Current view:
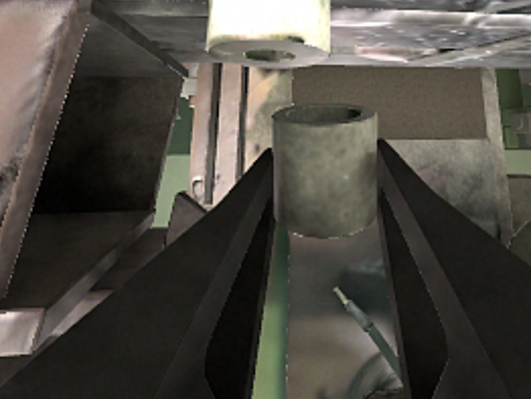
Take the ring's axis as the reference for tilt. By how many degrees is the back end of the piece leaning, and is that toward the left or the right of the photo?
2°, toward the right.
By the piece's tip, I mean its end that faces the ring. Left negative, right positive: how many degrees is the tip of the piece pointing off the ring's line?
-2°
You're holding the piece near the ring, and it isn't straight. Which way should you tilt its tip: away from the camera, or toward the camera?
away
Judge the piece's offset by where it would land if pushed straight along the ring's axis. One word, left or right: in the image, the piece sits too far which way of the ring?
right
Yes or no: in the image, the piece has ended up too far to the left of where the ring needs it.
No
